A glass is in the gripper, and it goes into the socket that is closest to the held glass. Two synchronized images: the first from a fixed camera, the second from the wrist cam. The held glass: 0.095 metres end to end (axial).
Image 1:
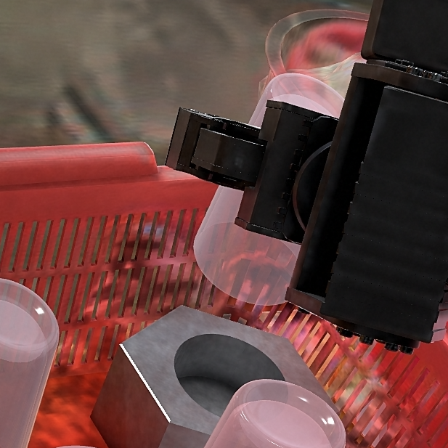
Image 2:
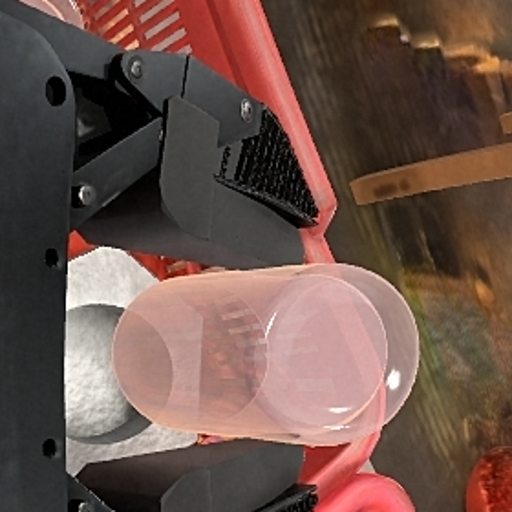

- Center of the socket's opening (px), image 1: (231, 377)
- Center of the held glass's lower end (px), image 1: (248, 263)
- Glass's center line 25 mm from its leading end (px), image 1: (265, 222)
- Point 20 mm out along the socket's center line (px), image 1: (245, 345)
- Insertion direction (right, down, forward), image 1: [-0.36, 0.78, 0.51]
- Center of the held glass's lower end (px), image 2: (195, 353)
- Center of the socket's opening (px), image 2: (101, 374)
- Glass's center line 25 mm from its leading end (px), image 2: (225, 354)
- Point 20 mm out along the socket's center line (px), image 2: (116, 377)
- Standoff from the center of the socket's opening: 52.6 mm
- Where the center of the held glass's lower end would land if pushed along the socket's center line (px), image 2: (143, 350)
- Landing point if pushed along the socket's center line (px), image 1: (211, 348)
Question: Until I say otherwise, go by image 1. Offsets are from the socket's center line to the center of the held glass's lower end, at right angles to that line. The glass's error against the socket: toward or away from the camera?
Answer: Away
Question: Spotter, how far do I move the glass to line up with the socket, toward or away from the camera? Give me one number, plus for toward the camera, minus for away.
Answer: +16.8 mm
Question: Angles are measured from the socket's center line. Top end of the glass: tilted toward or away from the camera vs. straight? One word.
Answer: toward
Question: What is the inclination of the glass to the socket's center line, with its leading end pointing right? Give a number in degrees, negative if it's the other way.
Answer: 0
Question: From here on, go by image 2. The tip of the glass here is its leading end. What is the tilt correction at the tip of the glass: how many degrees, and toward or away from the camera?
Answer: 2° toward the camera
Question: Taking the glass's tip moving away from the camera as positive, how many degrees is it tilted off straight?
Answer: 2°
